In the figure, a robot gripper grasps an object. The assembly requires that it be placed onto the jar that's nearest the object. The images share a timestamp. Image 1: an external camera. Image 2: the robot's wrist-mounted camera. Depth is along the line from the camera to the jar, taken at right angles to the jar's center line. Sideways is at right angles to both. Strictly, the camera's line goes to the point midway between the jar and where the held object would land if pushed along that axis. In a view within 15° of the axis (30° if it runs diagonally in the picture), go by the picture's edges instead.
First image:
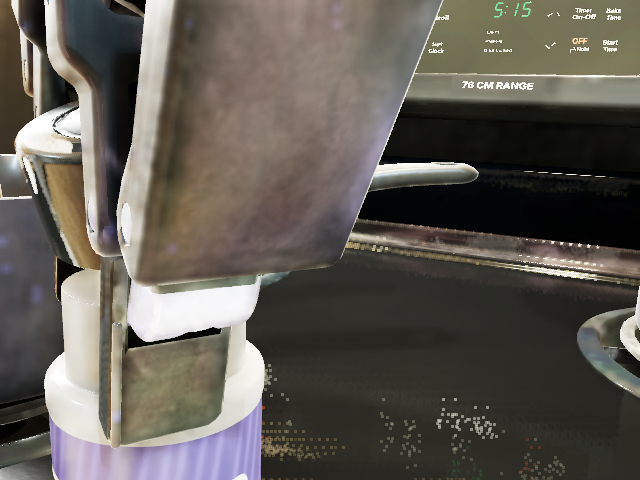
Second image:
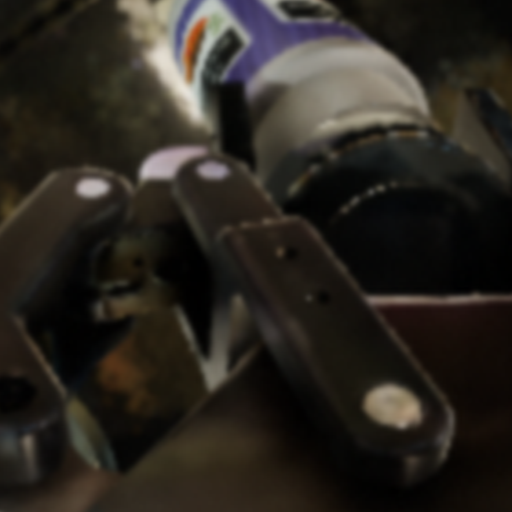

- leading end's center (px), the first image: (162,213)
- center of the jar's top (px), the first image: (157,279)
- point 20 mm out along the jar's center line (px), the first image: (154,188)
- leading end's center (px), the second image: (372,234)
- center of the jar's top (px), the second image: (367,191)
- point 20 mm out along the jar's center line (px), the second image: (407,244)
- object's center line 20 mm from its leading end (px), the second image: (399,272)
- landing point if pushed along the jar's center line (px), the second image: (343,193)
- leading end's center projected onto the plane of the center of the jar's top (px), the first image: (164,285)

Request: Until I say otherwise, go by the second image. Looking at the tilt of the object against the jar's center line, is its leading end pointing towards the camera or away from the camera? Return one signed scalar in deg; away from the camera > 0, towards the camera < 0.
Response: 18.3

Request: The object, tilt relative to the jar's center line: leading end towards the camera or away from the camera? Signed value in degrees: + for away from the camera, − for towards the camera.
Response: 18.3

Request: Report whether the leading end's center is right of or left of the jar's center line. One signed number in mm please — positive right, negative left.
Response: -4.0

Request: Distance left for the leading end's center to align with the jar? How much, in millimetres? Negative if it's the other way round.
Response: -4.0

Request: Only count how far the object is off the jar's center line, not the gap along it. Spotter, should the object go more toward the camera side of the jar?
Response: No

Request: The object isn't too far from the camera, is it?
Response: No, it isn't.
